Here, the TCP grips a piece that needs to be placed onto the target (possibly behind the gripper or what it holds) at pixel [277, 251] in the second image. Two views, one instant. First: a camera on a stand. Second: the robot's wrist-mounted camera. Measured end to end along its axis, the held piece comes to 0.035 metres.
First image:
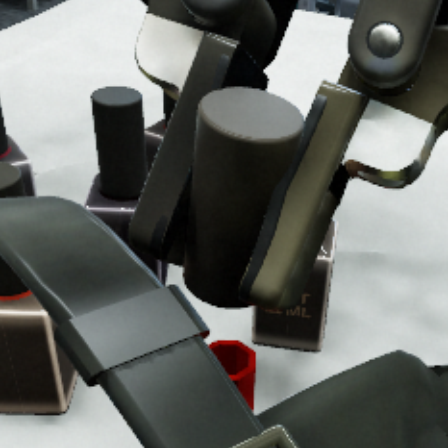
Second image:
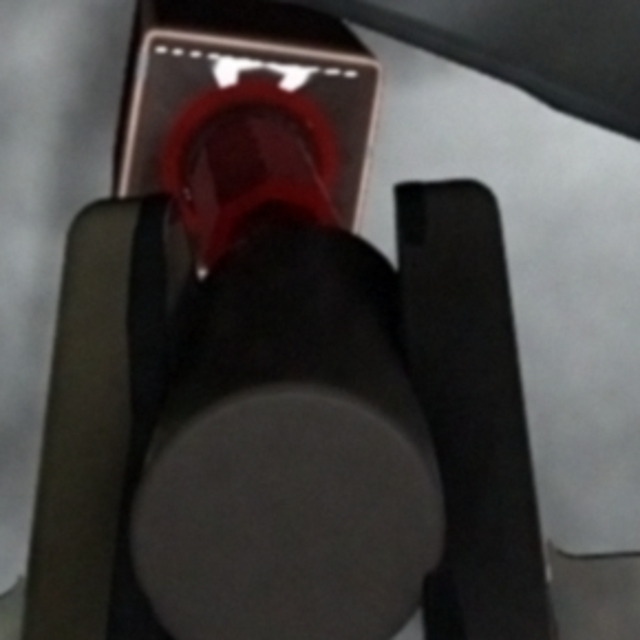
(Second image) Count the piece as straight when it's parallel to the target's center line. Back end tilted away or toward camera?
toward

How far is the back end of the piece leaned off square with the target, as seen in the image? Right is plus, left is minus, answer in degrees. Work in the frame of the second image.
-7°

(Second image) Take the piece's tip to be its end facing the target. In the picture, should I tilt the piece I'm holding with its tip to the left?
Yes

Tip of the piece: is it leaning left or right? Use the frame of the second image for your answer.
Right.
